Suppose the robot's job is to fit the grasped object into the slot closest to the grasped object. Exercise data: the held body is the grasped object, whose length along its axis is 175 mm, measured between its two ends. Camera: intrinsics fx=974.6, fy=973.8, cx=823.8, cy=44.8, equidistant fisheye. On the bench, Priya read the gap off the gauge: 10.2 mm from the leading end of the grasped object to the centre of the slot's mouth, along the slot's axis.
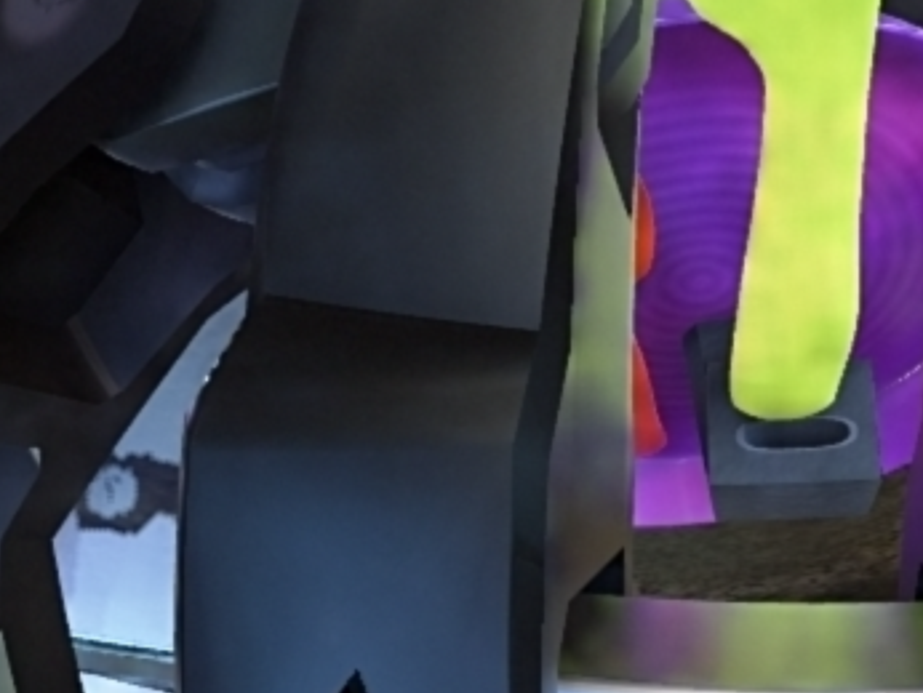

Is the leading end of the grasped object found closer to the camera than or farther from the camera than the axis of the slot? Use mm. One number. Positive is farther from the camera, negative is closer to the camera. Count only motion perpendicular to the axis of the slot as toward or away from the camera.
0
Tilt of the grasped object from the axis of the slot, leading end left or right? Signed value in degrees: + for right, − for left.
-1
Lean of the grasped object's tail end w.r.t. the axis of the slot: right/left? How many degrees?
1° right
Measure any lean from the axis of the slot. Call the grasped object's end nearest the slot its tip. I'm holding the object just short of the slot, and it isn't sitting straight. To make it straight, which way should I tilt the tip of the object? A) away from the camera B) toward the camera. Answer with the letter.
A
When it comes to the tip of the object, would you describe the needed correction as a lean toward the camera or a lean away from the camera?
Away
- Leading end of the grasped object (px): (782,414)
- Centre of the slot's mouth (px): (797,433)
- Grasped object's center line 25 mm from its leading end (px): (789,352)
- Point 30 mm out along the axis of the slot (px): (803,381)
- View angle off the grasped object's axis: 25°
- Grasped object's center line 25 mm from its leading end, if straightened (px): (786,365)
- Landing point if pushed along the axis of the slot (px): (781,430)
